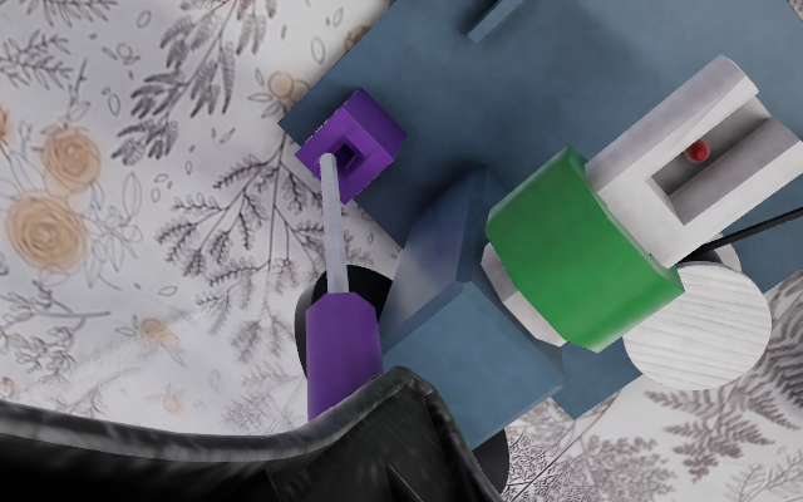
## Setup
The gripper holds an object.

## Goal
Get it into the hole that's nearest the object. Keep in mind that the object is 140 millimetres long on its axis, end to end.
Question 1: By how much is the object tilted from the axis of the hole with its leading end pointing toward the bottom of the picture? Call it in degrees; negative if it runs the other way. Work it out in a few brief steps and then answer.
Leading end at [327, 157]
50 mm back along its center line: [334, 239]
If it were straight, that would be at [285, 211]
The difference has a component of 29.6 px toward the bottom of the picture
At about 3.49 px/mm, that's 29.6 / 3.49 = 8.5 mm
Its rear end leans asin(8.5 / 50) = 10° that way, so its leading end points toward the top of the picture
So: -10
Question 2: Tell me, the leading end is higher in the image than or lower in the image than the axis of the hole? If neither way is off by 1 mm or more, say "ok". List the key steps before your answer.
Leading end at [327, 157], hole at [343, 157]
Gap along the axis ≈ 25.4 mm
Pushed straight in, it lands at [344, 137]
Its miss has a component of 20.3 px toward the top of the picture
Scale that way ≈ 2.74 px/mm
Offset = 20.3 / 2.74 = 7.4 mm
So: Higher
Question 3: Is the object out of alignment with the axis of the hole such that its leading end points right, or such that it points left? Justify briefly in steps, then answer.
Leading end at [327, 157]
50 mm back along its center line: [334, 239]
If it were straight, that would be at [285, 211]
The difference has a component of 45.7 px right
At about 3.65 px/mm, that's 45.7 / 3.65 = 12.5 mm
Its rear end leans asin(12.5 / 50) = 14° that way, so its leading end points left
So: Left
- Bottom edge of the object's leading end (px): [328, 164]
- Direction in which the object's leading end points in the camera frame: [-0.11, -0.54, 0.83]
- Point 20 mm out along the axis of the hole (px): [331, 174]
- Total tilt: 18°
